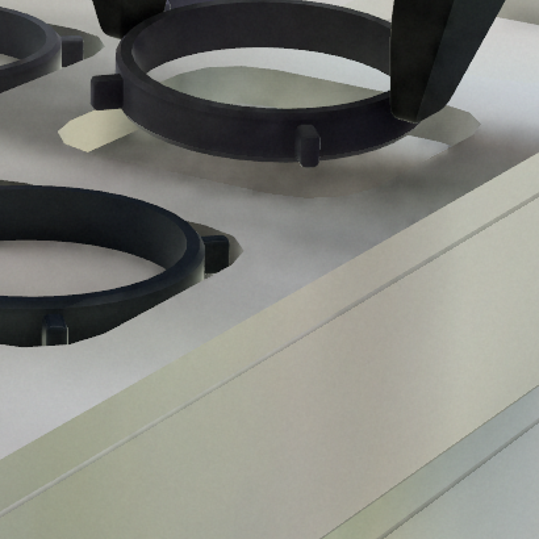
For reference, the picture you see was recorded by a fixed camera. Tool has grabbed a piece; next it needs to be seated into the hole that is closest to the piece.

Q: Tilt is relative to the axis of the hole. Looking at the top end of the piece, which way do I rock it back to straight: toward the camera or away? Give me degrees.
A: Away from the camera, 5°

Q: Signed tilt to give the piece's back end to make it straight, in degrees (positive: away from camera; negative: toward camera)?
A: +5°

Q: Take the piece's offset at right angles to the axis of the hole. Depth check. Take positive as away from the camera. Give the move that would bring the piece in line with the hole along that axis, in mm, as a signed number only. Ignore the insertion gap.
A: +3.3

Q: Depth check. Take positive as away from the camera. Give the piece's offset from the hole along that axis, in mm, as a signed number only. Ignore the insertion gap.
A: -3.3

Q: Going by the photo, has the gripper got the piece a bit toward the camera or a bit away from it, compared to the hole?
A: A bit toward the camera, 3.3 mm.
